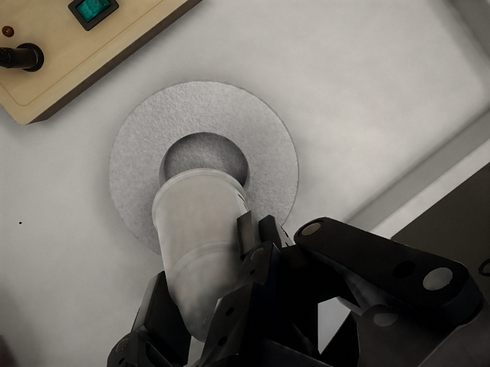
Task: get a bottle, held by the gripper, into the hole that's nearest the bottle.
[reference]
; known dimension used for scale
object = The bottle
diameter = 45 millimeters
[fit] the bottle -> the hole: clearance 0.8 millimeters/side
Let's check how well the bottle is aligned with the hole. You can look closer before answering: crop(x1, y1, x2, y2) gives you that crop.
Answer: crop(50, 110, 280, 340)
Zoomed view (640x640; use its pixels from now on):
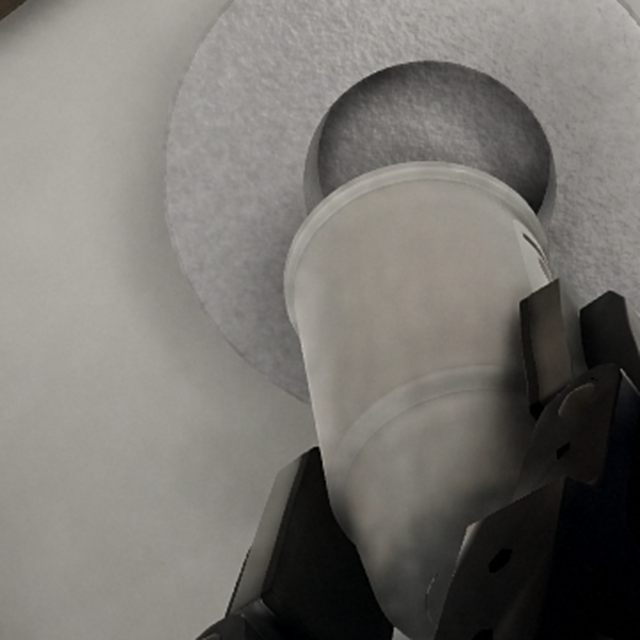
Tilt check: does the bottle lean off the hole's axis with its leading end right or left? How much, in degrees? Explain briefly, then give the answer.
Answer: Leading end at (419, 276)
50 mm back along its center line: (461, 478)
If it were straight, that would be at (402, 384)
The difference has a component of 56.9 px right
At about 7.52 px/mm, that's 56.9 / 7.52 = 7.6 mm
Its tail end leans asin(7.6 / 50) = 9° that way, so its leading end points left
Final answer: 9 deg left
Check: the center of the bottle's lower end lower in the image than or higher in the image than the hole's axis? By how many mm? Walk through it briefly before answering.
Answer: Leading end at (419, 276), hole at (430, 186)
Gap along the axis ≈ 22.1 mm
Pushed straight in, it lands at (424, 243)
Its miss has a component of 56.2 px toward the bottom of the picture
Scale that way ≈ 5.22 px/mm
Offset = 56.2 / 5.22 = 10.8 mm
Final answer: 10.8 mm lower
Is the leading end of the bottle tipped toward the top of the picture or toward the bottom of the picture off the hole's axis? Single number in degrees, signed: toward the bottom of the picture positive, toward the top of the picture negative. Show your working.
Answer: Leading end at (419, 276)
50 mm back along its center line: (461, 478)
If it were straight, that would be at (402, 384)
The difference has a component of 103.6 px toward the bottom of the picture
At about 6.99 px/mm, that's 103.6 / 6.99 = 14.8 mm
Its tail end leans asin(14.8 / 50) = 17° that way, so its leading end points toward the top of the picture
Final answer: -17
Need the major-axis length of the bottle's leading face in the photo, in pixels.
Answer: 266
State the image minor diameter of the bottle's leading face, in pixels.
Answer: 219
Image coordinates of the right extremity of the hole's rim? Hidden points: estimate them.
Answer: (556, 185)
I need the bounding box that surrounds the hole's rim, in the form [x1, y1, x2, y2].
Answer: [303, 61, 556, 307]
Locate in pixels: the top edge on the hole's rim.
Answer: (428, 60)
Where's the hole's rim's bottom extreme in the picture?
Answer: (433, 307)
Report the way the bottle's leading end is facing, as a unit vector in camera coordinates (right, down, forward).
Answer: [-0.20, -0.50, 0.84]
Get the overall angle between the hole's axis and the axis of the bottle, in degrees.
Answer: 19
